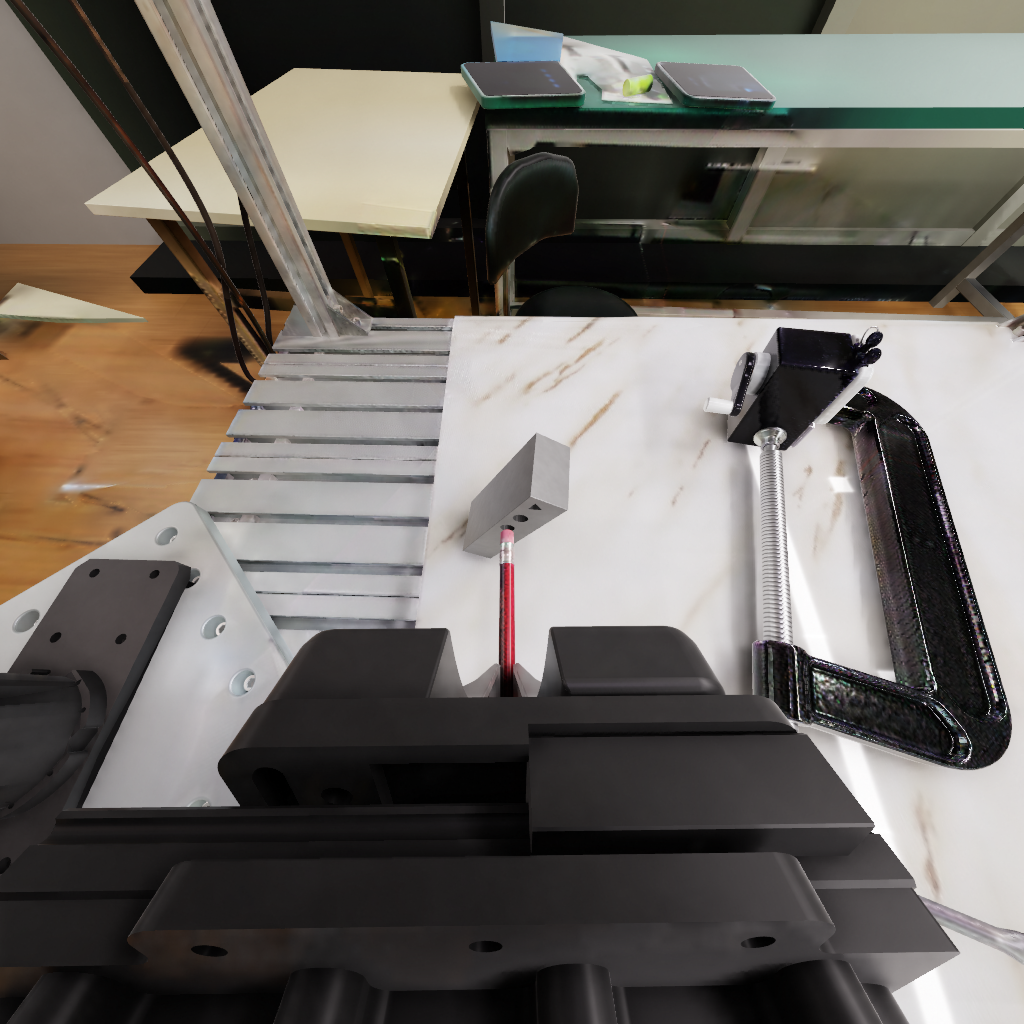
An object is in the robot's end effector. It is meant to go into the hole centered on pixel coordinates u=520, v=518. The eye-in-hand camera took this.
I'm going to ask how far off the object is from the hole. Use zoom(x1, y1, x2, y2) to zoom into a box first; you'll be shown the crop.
zoom(450, 490, 570, 610)
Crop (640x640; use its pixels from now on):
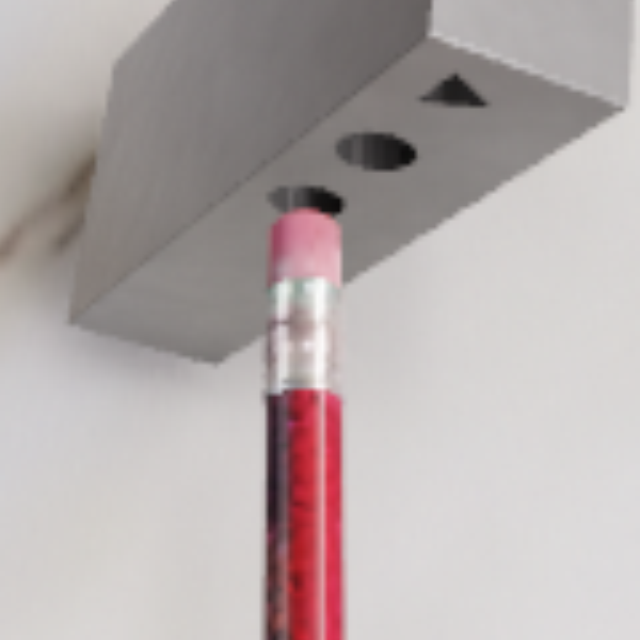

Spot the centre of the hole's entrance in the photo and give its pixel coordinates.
x=375, y=151

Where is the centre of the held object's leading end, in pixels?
x=304, y=223

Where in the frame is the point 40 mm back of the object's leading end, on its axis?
x=304, y=618

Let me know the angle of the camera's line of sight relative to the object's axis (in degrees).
63 degrees

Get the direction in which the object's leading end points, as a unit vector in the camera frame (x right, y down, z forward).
[-0.01, -0.86, 0.50]

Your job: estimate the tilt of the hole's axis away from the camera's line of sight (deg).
63 degrees

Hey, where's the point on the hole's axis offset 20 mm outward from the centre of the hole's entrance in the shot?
x=356, y=328

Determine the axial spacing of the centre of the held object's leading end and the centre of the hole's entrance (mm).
10.8 mm

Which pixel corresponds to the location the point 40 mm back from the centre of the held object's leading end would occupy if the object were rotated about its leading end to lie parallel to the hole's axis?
x=256, y=620

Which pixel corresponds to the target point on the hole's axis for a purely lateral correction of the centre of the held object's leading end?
x=365, y=245

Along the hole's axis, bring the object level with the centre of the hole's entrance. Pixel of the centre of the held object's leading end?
x=316, y=128

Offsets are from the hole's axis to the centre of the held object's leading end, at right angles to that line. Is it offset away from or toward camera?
Toward

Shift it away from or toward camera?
Away

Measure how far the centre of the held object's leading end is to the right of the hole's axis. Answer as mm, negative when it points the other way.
-6.4

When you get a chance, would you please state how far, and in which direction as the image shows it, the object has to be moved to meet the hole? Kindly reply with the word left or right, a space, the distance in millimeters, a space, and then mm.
right 6.4 mm

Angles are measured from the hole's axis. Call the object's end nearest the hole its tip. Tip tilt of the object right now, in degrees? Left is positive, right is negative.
+6°

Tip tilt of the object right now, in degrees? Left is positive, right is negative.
+6°

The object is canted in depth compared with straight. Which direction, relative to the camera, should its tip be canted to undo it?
Toward the camera

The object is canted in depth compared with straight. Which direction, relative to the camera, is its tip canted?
Away from the camera
